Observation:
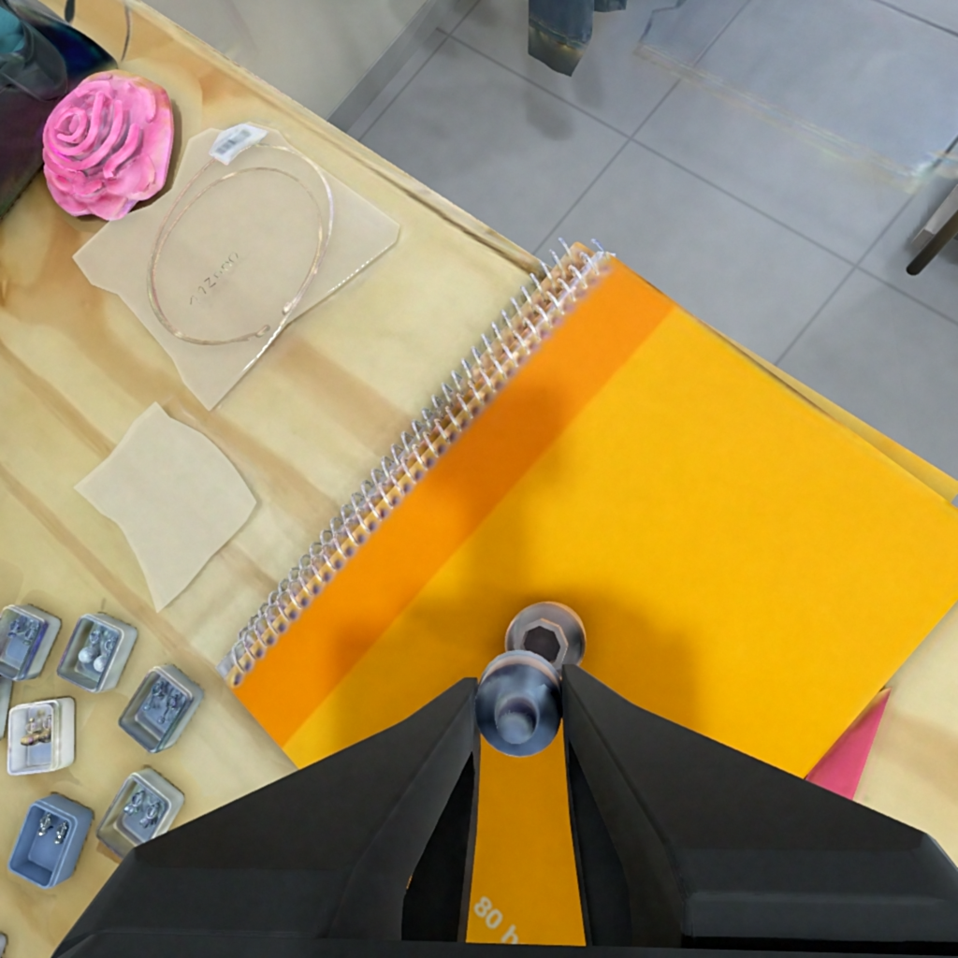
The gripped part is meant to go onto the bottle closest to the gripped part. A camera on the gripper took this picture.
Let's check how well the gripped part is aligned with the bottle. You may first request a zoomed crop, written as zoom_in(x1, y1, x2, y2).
zoom_in(430, 590, 660, 820)
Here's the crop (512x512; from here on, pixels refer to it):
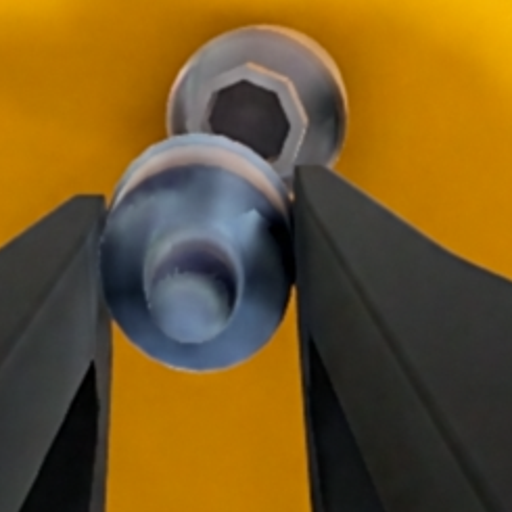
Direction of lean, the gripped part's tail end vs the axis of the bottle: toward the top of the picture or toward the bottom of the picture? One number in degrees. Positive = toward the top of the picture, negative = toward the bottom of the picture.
-4
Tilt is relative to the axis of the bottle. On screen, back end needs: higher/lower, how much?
Higher, 4°
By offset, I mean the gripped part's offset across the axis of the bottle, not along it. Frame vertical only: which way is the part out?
Toward the bottom
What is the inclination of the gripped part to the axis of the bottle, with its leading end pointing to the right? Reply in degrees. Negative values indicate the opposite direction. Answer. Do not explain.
-5
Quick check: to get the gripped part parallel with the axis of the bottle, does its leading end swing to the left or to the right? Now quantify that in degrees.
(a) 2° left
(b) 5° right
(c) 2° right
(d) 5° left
b
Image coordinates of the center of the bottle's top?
(245, 125)
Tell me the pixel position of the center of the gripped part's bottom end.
(203, 233)
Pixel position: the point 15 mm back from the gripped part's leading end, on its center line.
(196, 277)
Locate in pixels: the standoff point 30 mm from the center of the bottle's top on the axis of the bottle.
(215, 151)
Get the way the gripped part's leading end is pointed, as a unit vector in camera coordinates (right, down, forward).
[0.10, 0.13, 0.99]
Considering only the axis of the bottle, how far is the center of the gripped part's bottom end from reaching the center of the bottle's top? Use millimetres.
Can't tell exactly when looking along the axis: probably 22 to 38 mm. A side view would settle it.
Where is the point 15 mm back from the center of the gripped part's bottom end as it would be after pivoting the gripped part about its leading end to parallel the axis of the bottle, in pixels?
(180, 263)
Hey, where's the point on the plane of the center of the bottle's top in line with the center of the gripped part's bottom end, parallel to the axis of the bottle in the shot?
(234, 191)
